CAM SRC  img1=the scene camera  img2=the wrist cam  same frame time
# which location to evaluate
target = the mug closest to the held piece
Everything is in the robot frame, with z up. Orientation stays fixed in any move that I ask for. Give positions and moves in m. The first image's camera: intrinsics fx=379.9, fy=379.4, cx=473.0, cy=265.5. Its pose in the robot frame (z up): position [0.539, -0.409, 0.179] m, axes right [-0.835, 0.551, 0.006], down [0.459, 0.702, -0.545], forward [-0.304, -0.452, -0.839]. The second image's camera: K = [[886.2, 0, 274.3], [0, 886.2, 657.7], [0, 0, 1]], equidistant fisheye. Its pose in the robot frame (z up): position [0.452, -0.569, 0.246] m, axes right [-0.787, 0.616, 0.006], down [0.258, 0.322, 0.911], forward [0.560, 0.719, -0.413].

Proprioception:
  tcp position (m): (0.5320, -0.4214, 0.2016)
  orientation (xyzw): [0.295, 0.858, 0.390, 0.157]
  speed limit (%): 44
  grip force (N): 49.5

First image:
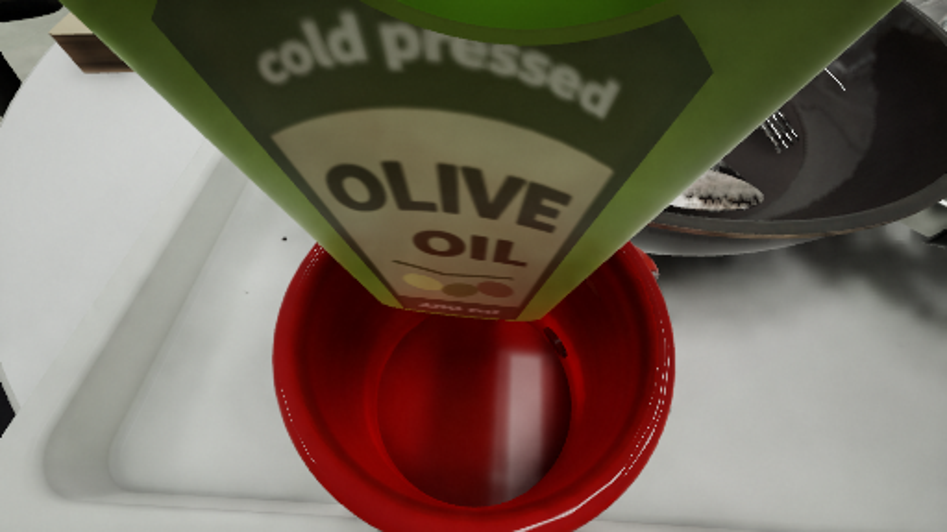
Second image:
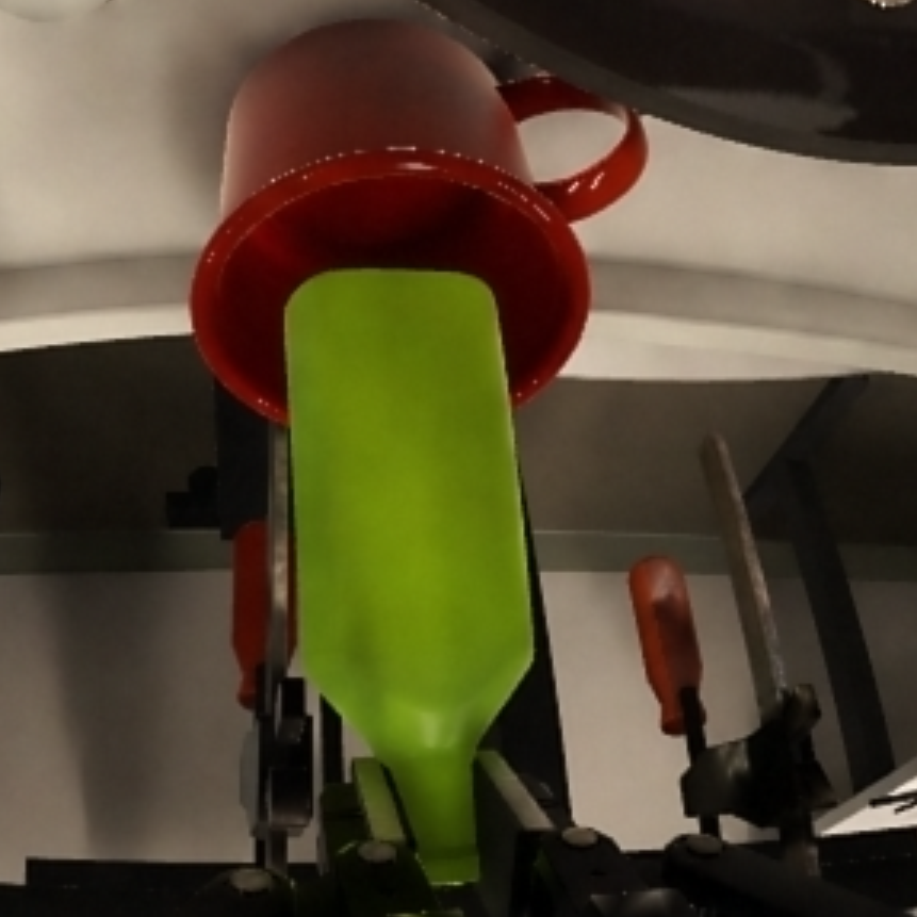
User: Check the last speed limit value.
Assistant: 44%

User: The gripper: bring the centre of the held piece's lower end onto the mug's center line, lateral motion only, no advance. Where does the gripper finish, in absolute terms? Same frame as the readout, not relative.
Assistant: (0.5368, -0.4115, 0.2016)
